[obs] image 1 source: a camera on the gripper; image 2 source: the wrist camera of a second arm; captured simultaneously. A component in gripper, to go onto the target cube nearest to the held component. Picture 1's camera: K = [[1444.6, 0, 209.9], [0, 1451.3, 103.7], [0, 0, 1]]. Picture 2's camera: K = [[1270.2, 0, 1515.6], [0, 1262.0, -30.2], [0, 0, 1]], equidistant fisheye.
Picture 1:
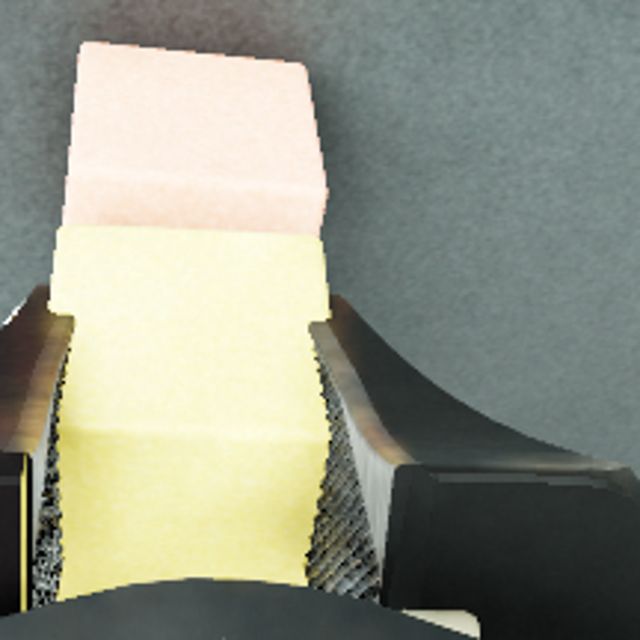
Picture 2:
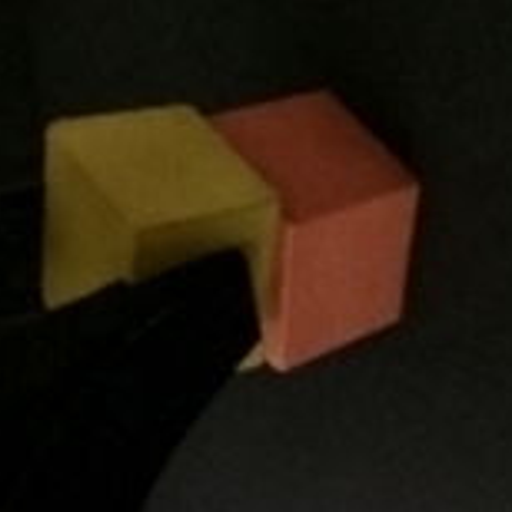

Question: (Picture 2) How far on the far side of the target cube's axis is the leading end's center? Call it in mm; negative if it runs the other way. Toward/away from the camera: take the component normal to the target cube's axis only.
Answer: -2.4

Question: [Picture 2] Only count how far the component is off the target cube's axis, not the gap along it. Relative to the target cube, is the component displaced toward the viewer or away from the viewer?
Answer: Toward the viewer

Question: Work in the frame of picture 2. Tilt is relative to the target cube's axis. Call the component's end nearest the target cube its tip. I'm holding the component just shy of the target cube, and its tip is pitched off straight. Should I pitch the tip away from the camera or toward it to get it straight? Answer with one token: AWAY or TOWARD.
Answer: TOWARD

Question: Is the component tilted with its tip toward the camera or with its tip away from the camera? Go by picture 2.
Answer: It's tilted 4° with its tip away from the camera.

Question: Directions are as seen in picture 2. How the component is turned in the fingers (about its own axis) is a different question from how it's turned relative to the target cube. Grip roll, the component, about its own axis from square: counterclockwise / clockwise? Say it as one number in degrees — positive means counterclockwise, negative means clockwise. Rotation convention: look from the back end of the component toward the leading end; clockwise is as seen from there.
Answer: -1

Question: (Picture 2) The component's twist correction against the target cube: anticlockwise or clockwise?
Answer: The twist correction is clockwise.

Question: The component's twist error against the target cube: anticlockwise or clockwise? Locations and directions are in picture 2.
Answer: The twist error is anticlockwise.

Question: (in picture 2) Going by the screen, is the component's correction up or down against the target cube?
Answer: The correction is down on the screen.

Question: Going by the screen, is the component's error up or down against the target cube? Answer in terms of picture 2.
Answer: The error is up on the screen.
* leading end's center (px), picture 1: (183, 319)
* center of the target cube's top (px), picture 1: (183, 284)
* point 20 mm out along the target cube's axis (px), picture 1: (184, 383)
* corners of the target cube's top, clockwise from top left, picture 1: (69, 166), (329, 192), (287, 390), (48, 369)
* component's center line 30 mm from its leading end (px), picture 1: (181, 498)
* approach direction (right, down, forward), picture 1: [-0.02, -0.51, 0.86]
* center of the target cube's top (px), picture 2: (235, 247)
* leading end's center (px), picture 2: (224, 232)
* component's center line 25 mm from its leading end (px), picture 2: (122, 256)
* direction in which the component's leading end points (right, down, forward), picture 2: [-0.04, -0.01, 1.00]
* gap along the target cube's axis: 2.7 mm
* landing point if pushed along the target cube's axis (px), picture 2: (235, 228)
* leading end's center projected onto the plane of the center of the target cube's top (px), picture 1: (183, 307)

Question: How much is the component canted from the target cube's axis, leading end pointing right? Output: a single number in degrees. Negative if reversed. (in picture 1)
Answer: 1

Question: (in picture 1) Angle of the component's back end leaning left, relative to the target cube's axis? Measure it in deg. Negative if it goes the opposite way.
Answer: 1
